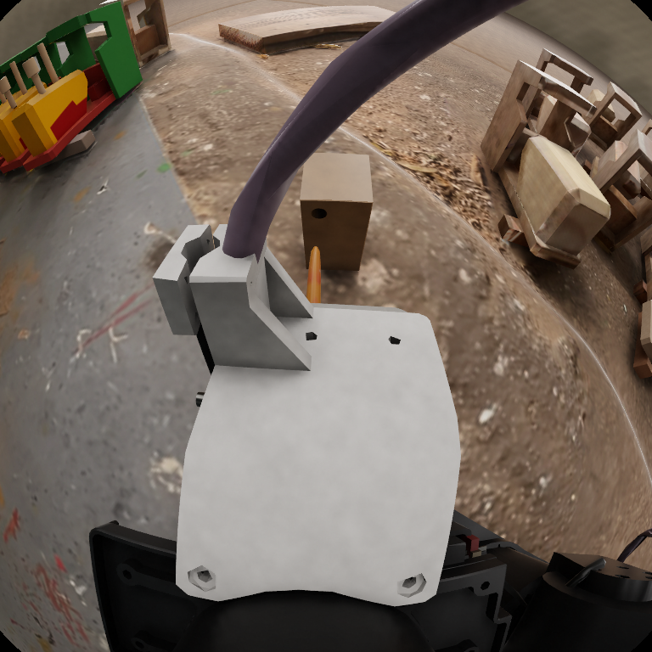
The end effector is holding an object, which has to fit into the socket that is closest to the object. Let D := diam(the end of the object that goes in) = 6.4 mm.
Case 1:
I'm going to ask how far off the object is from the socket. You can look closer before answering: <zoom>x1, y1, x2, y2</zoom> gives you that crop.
<zoom>240, 190, 380, 330</zoom>
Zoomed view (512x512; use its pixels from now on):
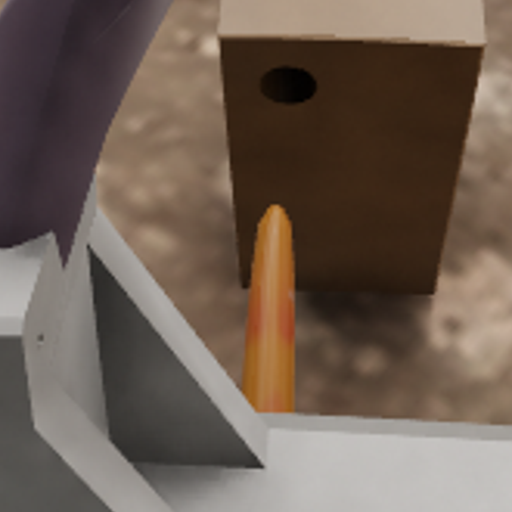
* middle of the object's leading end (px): [275, 208]
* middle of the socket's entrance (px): [288, 85]
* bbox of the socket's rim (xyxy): [259, 66, 317, 104]
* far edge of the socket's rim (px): [286, 104]
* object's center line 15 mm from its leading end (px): [271, 308]
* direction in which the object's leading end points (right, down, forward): [0.03, -0.98, 0.19]
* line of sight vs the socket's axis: 49 degrees
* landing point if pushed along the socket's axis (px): [282, 94]

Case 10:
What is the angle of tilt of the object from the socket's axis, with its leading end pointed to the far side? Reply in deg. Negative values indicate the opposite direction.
-9

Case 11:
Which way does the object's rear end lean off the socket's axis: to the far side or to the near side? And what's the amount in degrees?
9 degrees to the far side

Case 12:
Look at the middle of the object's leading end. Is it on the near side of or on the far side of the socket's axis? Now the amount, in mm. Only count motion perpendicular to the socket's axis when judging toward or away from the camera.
2.1 mm to the far side
